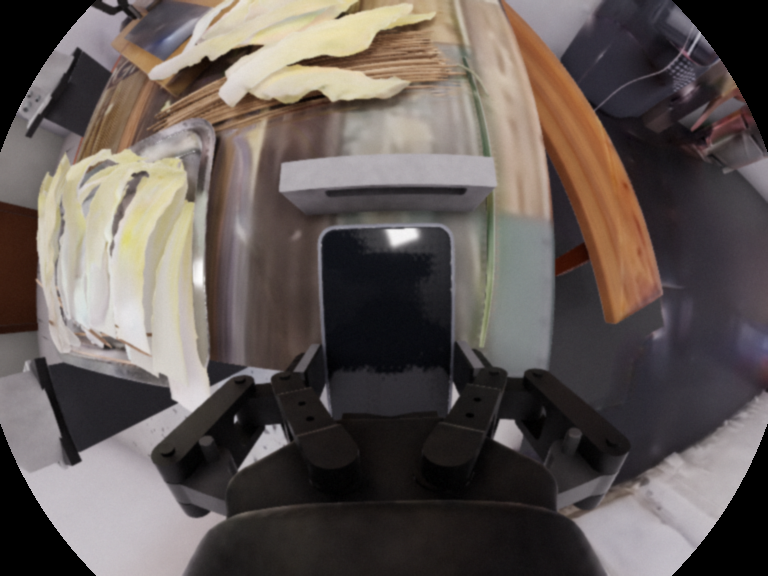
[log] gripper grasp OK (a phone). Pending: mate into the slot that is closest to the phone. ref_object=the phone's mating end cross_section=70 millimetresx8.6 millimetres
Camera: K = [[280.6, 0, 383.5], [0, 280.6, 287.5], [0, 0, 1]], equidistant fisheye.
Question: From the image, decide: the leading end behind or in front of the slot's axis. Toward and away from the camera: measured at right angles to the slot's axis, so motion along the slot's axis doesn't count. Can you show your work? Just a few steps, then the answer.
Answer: Leading end at (385, 224), slot at (395, 190)
Gap along the axis ≈ 15.6 mm
Pushed straight in, it lands at (385, 195)
Its miss has a component of 4.6 px away from the viewer
Scale that way ≈ 0.66 px/mm
Offset = 4.6 / 0.66 = 7.0 mm
So: behind

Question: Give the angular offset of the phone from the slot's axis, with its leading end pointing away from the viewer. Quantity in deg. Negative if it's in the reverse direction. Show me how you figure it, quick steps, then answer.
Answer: If it were straight, the phone would be seen about 76° from end-on
It's seen about 81° from end-on
Its rear end leans 81 - 76 = 5° away from the viewer, so its leading end points toward the viewer
So: -5

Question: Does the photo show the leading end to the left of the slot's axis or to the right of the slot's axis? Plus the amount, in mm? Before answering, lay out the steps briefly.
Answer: Leading end at (385, 224), slot at (395, 190)
Gap along the axis ≈ 15.6 mm
Pushed straight in, it lands at (385, 195)
Its miss has a component of 10.7 px to the left
Scale that way ≈ 1.95 px/mm
Offset = 10.7 / 1.95 = 5.5 mm
So: left, 5.5 mm

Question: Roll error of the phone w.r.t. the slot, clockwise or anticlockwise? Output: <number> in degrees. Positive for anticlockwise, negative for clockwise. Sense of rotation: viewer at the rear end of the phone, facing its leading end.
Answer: -2

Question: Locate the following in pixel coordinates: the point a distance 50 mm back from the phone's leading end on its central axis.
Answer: (387, 320)

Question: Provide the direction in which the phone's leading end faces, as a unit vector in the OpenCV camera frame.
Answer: [-0.02, -1.00, -0.07]

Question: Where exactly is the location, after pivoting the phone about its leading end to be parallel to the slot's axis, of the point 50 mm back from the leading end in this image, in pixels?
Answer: (387, 321)
